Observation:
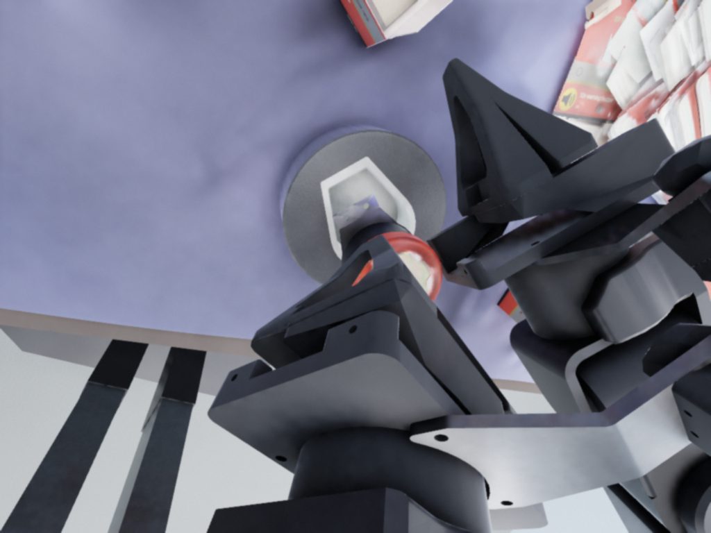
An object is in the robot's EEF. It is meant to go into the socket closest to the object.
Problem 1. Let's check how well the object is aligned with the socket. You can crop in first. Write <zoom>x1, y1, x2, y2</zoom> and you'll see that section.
<zoom>240, 130, 450, 340</zoom>
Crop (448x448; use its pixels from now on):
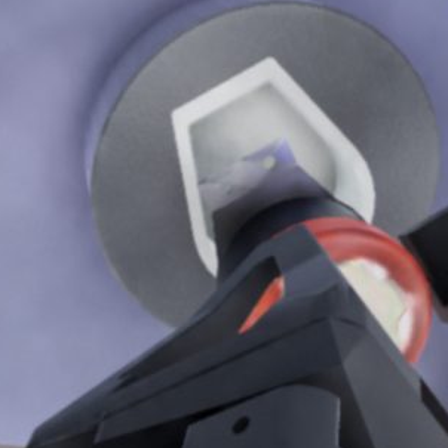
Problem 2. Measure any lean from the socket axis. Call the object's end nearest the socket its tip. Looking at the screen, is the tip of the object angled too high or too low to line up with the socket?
Too low
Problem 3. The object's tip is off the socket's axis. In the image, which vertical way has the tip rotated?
Down
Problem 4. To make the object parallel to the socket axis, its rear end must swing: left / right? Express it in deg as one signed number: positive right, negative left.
3
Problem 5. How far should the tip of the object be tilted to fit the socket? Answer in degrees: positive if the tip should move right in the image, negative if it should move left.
-3°
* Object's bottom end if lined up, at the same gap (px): x=303, y=228
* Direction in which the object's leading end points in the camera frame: [-0.18, -0.38, 0.91]
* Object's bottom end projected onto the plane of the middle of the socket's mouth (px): x=262, y=218
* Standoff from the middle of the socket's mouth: 30.0 mm
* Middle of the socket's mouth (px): x=275, y=194
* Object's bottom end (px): x=288, y=254
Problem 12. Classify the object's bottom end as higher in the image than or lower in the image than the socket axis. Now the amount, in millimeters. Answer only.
8.2 mm lower
